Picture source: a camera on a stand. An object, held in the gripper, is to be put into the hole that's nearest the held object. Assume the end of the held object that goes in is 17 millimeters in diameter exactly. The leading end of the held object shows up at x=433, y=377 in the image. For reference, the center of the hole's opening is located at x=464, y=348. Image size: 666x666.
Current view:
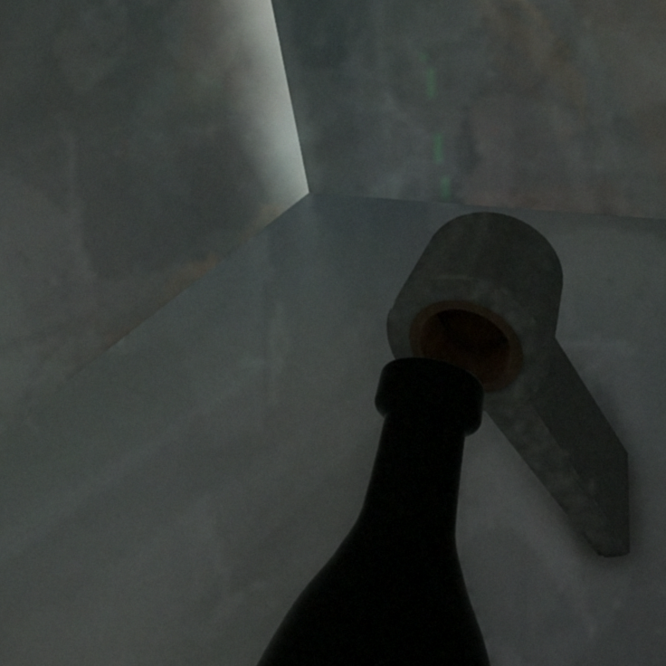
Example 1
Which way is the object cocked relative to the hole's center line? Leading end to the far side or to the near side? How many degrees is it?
near side, 21 degrees
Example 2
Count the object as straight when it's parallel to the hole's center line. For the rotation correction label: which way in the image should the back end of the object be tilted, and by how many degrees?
Left, 11°
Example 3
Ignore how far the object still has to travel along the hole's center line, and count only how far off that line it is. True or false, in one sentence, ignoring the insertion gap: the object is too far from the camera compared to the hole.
False, it is not too far from the camera.
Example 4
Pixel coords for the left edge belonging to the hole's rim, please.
x=420, y=329
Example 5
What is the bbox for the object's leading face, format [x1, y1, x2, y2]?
[382, 353, 485, 399]
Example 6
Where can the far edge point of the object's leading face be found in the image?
x=423, y=395
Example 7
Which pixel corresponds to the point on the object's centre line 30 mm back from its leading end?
x=394, y=597
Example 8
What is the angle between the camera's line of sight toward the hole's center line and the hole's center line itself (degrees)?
42 degrees
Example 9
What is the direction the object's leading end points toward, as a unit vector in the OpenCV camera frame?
[0.21, -0.76, 0.61]
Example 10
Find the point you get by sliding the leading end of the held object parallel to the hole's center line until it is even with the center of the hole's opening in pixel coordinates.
x=456, y=320
